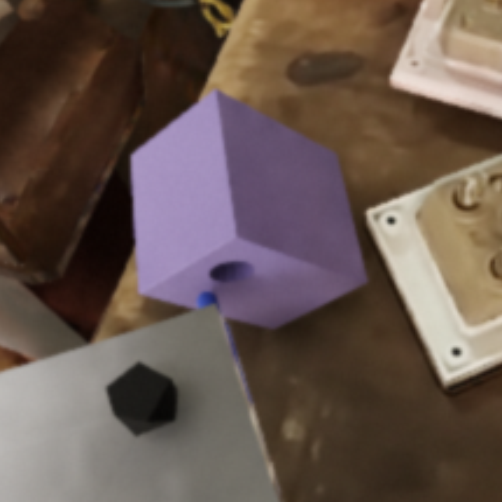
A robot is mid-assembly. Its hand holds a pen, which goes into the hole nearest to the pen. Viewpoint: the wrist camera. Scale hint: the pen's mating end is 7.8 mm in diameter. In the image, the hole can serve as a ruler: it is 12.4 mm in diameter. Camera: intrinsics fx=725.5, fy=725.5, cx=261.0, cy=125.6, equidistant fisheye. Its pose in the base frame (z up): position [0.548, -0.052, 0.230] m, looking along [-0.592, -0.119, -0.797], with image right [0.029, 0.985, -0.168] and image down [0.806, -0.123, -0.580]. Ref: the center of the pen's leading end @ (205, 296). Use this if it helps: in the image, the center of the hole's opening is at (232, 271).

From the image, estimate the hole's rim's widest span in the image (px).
46

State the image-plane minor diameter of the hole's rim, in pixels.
20

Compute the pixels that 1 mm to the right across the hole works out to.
3.7

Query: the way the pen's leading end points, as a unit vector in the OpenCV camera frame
[-0.27, -0.62, 0.74]

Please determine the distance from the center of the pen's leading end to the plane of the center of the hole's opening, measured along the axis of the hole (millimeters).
1.8

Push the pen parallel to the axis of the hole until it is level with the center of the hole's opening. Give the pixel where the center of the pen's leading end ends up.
(205, 290)

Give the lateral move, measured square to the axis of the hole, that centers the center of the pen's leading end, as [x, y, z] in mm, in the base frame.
[-1.1, 9.6, 8.5]

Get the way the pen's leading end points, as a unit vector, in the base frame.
[-0.94, -0.27, -0.19]

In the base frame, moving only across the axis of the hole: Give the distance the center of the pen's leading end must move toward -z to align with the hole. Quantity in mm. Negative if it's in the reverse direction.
-8.5

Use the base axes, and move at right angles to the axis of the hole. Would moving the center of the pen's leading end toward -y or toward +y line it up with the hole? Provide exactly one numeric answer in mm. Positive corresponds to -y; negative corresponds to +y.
-9.6

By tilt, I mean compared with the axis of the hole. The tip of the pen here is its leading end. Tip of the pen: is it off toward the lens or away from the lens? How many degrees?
Away from the lens, 12°

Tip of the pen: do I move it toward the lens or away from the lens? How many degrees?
Toward the lens, 12°

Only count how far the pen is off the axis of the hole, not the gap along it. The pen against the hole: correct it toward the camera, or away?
toward the camera

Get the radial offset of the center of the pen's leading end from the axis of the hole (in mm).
12.8
